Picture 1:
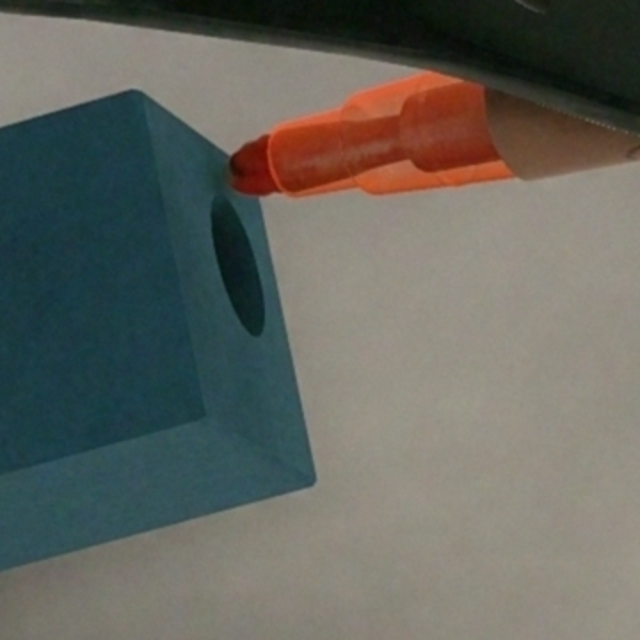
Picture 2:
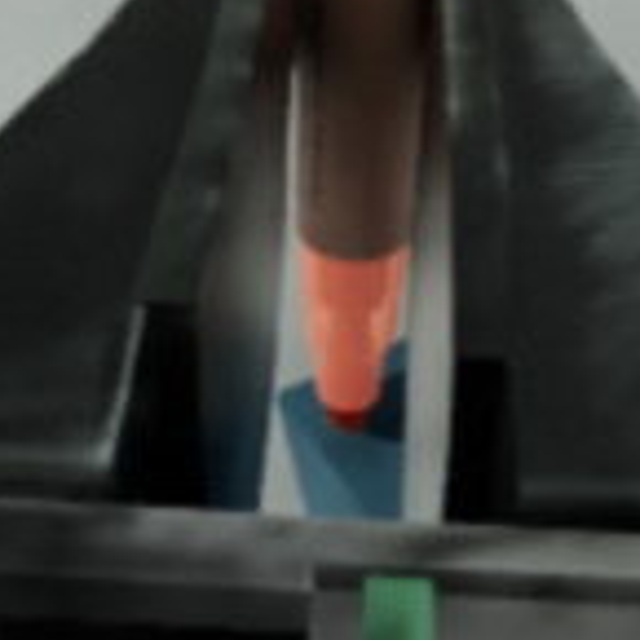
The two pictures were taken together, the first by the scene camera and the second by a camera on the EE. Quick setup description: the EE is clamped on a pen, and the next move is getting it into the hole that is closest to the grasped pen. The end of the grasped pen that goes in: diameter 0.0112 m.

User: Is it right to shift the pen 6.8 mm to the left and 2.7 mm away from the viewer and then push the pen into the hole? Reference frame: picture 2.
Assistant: Not yet. That move goes the wrong way. Tilt the pen's rear end 11.4° to the left and 10.6° away from the viewer, pivoting on its leading end. Shift the pen 6.8 mm to the right and 2.7 mm away from the viewer. Then slide it straight in.
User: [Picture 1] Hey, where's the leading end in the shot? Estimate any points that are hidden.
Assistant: (225,176)
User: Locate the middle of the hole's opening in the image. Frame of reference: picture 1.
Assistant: (237,265)
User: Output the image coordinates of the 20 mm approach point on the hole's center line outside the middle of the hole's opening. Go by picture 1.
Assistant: (473,199)
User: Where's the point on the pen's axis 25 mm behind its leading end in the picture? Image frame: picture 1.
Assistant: (498,119)
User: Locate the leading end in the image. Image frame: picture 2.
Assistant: (348,430)
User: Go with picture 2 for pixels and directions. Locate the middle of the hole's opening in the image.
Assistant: (413,403)
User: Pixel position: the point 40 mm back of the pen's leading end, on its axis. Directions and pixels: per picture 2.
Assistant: (360,106)
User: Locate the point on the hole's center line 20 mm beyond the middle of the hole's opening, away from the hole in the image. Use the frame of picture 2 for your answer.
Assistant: (375,235)
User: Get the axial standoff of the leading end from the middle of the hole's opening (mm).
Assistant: 0.6 mm
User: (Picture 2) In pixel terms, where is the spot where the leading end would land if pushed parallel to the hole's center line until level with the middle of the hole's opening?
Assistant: (349,435)
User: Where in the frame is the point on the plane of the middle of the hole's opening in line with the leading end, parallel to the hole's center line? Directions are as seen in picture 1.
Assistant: (217,178)
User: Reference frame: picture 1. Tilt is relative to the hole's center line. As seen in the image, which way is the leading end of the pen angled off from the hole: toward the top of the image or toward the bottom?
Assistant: top
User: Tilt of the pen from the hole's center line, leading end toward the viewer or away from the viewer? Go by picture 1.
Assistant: away
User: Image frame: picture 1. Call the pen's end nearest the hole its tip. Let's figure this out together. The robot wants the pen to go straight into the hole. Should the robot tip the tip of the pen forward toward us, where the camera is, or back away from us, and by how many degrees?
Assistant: Forward toward us, 15.1 degrees.
